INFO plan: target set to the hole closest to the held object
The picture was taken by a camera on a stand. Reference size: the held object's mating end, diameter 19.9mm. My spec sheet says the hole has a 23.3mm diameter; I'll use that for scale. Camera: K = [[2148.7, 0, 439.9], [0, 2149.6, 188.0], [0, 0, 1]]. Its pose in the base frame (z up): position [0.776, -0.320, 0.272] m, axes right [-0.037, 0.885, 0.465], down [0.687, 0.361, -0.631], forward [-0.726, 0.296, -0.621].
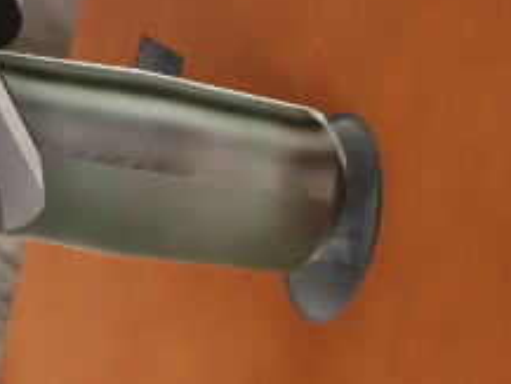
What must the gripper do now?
Move the held object 2 mm down in the image and 2 mm farther from the camera. Then guide it straight in.

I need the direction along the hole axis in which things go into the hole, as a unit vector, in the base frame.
[-0.29, 0.96, 0.00]

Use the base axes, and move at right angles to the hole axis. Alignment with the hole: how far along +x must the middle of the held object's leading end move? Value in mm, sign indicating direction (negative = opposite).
0

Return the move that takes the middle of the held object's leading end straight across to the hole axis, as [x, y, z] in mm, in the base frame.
[0.4, 0.1, -3.1]

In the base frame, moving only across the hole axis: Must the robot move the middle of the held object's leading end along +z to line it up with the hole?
no
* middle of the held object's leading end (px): (320, 195)
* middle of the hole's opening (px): (329, 217)
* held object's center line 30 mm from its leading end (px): (77, 155)
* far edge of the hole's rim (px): (287, 210)
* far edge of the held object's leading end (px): (291, 190)
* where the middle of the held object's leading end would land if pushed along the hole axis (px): (340, 198)
